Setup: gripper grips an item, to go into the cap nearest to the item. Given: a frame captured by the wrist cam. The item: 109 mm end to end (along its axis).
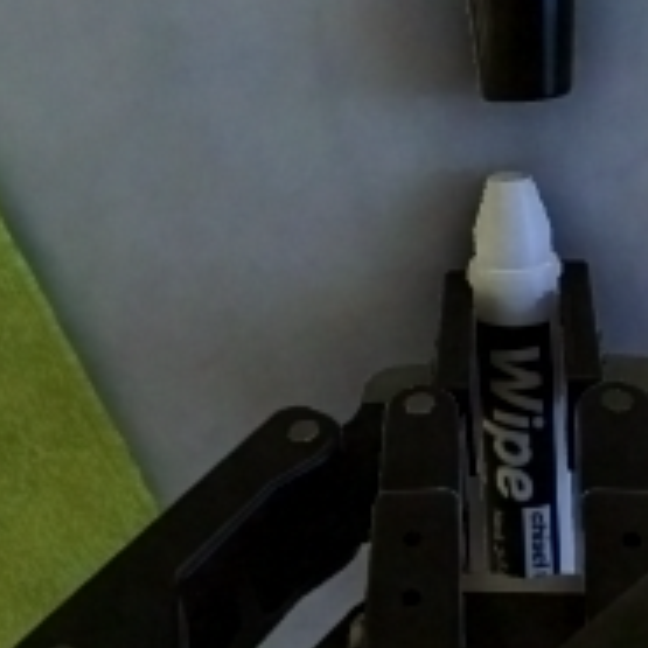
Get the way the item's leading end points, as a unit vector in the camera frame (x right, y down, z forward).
[-0.09, -0.95, -0.29]
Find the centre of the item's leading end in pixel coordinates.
(509, 176)
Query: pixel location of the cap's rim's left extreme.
(485, 97)
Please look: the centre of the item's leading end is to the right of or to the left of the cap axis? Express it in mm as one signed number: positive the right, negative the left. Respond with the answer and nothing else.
-3.9
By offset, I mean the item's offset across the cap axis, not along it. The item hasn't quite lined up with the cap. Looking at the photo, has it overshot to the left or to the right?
It has overshot to the left.
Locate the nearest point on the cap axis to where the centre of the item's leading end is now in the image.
(530, 178)
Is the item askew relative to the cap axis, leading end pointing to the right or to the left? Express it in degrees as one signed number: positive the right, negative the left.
0
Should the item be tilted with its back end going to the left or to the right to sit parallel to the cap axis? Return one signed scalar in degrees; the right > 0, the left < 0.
0
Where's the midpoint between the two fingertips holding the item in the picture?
(516, 305)
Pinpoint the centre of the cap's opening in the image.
(526, 94)
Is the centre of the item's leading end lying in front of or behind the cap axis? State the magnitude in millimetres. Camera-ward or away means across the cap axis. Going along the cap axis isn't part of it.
Can't tell exactly from this view: somewhere between 4.0 mm in front and 12.0 mm behind. A closer look or another angle would help.
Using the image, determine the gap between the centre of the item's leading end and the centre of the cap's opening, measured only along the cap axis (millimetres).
15.7 mm
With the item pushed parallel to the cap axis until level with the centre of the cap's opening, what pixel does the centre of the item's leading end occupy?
(504, 93)
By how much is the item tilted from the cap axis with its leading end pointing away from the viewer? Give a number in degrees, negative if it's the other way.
1
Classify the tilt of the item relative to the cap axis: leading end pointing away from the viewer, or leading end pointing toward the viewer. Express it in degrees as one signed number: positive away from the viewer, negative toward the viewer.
1
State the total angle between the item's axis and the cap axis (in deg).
1 deg
